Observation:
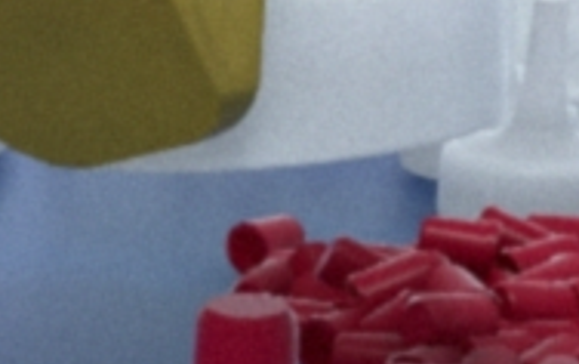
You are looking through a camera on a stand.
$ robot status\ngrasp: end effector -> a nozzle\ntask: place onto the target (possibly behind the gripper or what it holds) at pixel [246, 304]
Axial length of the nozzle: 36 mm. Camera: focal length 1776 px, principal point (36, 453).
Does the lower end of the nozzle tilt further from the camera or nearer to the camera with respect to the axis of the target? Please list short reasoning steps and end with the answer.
If it were straight, the nozzle would be seen about 78° from end-on
It's seen about 81° from end-on
Its upper end leans 81 - 78 = 3° further from the camera, so its lower end points nearer to the camera
Answer: nearer
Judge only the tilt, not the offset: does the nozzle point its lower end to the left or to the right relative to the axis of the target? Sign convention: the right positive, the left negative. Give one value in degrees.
5
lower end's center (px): (268, 127)
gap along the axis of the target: 12.6 mm
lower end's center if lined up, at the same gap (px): (251, 130)
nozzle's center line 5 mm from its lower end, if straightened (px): (270, 54)
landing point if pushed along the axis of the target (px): (262, 300)
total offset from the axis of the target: 1.6 mm
